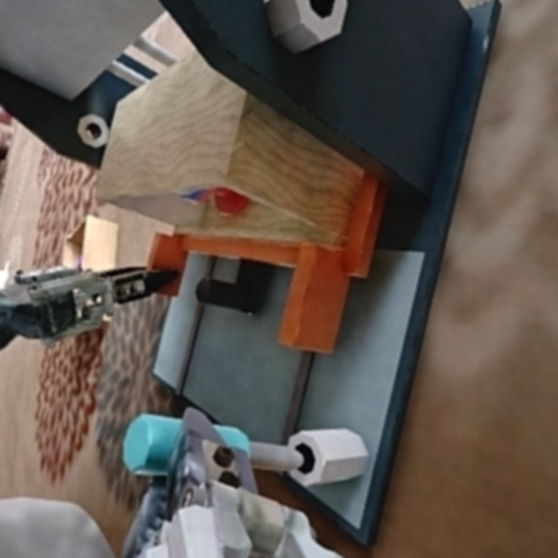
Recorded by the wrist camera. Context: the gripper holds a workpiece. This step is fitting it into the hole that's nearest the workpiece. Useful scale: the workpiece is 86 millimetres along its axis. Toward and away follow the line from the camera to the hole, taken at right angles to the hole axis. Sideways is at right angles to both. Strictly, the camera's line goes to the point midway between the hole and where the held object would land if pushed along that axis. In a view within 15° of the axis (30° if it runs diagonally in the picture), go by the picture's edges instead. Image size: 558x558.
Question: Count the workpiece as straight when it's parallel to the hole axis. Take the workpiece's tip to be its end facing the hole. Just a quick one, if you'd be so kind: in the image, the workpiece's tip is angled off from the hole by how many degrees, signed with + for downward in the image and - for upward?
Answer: +7°

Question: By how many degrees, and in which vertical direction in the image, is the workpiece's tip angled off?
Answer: 7° down

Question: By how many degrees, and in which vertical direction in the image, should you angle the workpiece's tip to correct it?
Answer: 7° up

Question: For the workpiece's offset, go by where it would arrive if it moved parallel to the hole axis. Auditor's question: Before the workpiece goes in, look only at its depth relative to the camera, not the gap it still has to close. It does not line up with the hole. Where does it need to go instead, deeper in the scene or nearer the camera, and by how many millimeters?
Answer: Deeper in the scene, 1.7 mm
